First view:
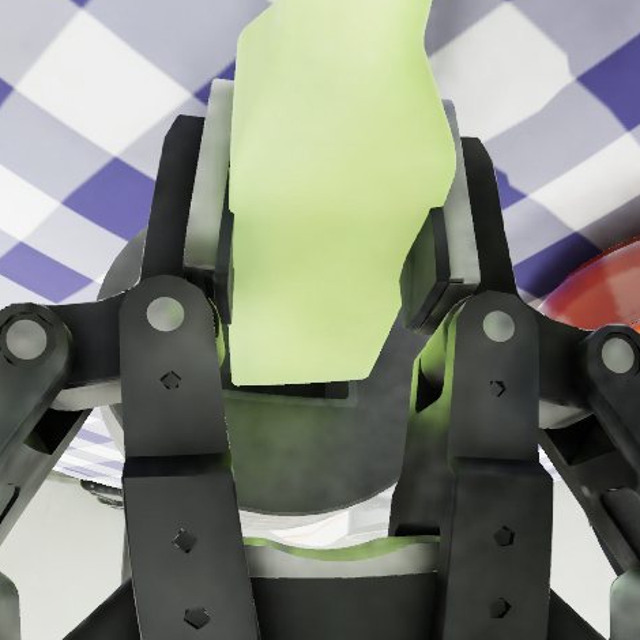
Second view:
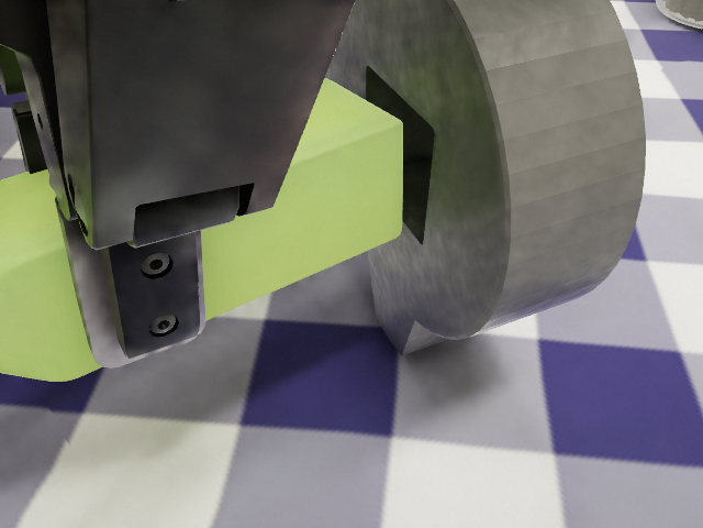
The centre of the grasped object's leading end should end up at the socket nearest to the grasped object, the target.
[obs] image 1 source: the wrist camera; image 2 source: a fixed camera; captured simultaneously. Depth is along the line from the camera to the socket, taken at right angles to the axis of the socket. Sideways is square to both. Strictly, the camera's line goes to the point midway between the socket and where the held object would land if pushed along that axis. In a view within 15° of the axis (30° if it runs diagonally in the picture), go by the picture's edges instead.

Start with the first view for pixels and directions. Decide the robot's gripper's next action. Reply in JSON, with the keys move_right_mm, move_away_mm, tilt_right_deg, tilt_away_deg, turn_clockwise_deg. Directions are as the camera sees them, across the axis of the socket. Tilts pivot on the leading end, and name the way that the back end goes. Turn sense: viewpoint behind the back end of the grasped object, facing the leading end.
{"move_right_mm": -2.1, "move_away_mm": -0.3, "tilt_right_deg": 8, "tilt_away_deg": 4, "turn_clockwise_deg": 5}
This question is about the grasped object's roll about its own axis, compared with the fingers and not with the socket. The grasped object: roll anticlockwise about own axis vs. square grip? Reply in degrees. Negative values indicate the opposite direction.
6
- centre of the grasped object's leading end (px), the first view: (294, 332)
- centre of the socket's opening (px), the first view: (281, 338)
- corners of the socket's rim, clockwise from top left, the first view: (217, 274), (343, 292), (350, 401), (208, 387)
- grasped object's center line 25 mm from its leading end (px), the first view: (302, 284)
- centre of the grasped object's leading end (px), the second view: (370, 153)
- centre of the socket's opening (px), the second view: (394, 154)
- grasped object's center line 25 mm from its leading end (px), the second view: (278, 187)
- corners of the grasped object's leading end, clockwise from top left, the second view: (332, 75), (407, 119), (408, 231), (340, 178)
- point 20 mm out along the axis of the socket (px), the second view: (318, 173)
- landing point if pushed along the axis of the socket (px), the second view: (391, 148)
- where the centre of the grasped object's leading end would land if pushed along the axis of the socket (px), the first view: (288, 341)
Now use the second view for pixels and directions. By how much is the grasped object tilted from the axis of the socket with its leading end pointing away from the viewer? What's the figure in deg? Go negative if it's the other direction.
7
